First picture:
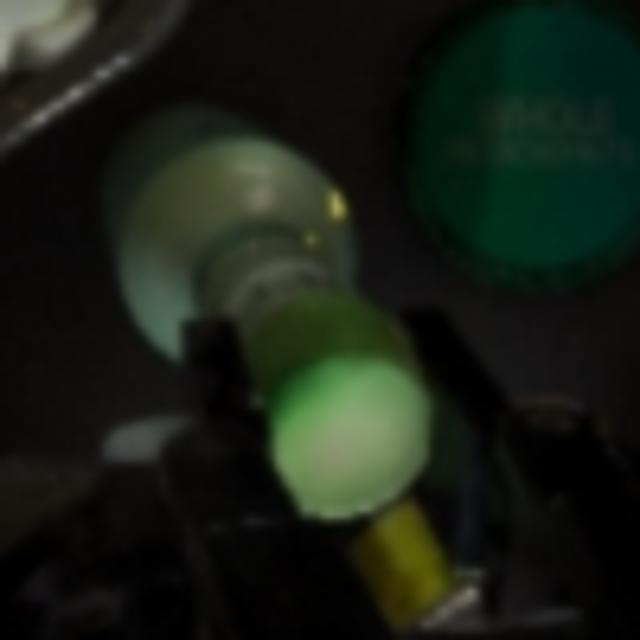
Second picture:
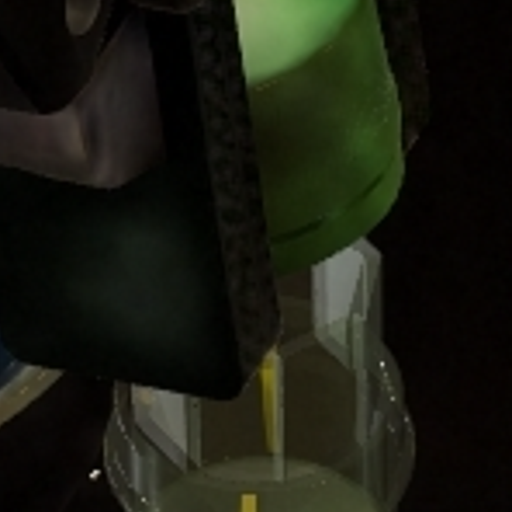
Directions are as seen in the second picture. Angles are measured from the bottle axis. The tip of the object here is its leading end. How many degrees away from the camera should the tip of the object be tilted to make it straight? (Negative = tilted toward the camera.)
5°
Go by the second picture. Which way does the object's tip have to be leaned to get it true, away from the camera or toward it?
Away
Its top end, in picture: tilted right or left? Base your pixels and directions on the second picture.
left
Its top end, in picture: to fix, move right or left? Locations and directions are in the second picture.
right
